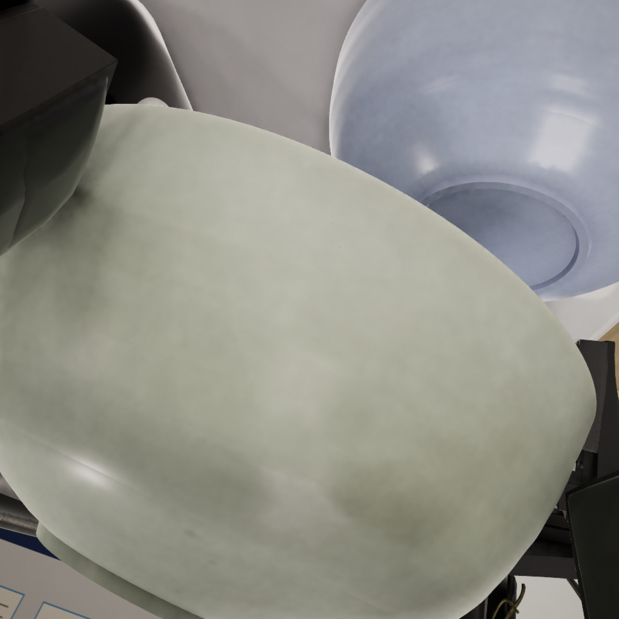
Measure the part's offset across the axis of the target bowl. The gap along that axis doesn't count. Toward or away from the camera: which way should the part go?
Away from the camera
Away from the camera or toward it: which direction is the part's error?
Toward the camera.
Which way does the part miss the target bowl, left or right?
left
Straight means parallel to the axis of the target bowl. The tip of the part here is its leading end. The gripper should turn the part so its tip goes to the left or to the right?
So the tip goes to the left.
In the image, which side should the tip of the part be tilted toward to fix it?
Left
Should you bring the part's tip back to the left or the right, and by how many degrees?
The left, 7°
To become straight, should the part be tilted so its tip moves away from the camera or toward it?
It should be tilted so its tip moves away from the camera.
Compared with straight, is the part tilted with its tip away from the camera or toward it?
It's tilted with its tip toward the camera.
